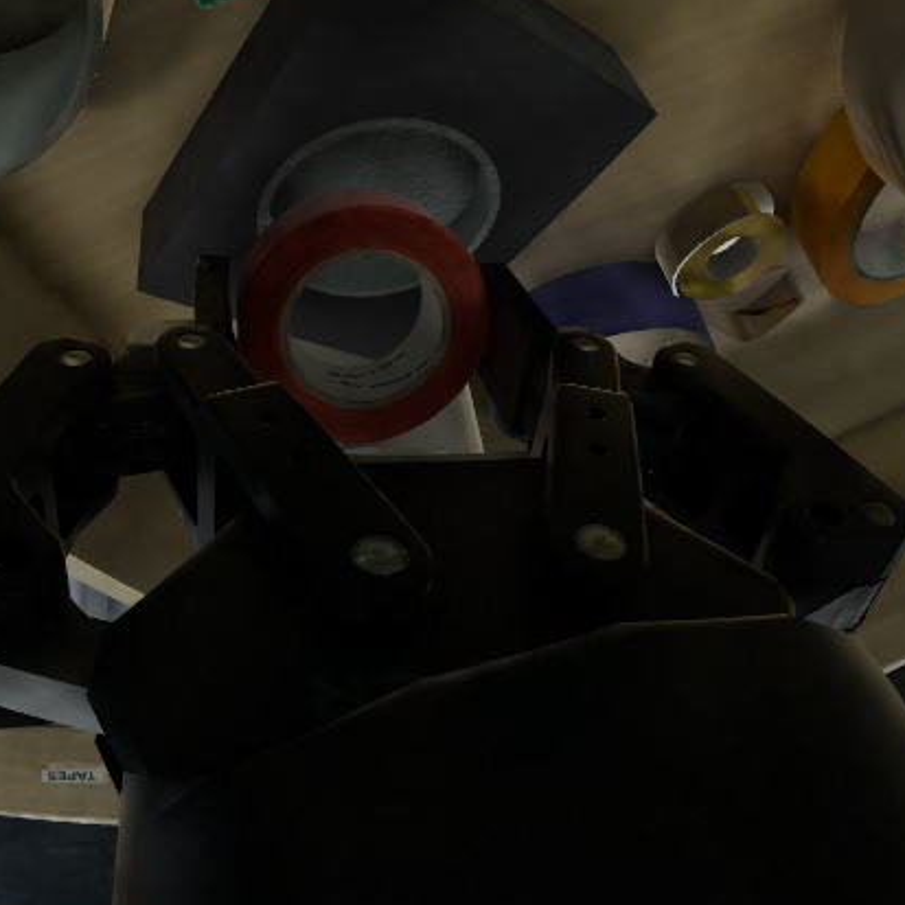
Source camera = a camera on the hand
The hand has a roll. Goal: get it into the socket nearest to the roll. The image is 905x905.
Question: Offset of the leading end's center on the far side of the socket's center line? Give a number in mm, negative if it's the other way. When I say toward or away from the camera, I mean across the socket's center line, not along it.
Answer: 6.2
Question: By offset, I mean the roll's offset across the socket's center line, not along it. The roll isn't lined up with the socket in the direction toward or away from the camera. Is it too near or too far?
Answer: Too far
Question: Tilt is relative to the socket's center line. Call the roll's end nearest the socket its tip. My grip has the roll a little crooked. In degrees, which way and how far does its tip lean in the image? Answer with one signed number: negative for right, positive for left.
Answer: 6°
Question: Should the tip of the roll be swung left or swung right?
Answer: It should be swung right.
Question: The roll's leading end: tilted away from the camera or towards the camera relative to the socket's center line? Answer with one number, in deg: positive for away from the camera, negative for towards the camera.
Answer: 30
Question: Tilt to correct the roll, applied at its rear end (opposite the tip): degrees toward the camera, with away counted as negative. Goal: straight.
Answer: -30°
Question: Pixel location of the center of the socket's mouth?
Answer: (380, 217)
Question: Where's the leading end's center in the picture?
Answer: (353, 301)
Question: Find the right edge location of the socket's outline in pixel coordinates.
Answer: (491, 195)
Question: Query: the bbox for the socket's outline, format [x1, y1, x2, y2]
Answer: [266, 127, 490, 290]
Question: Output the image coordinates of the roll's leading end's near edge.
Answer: (322, 191)
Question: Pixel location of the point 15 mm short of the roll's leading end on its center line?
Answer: (363, 326)
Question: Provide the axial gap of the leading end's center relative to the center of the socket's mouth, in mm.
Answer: 18.5 mm
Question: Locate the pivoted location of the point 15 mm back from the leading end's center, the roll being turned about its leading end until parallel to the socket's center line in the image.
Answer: (361, 355)
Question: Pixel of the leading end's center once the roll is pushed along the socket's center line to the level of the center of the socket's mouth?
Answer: (343, 242)
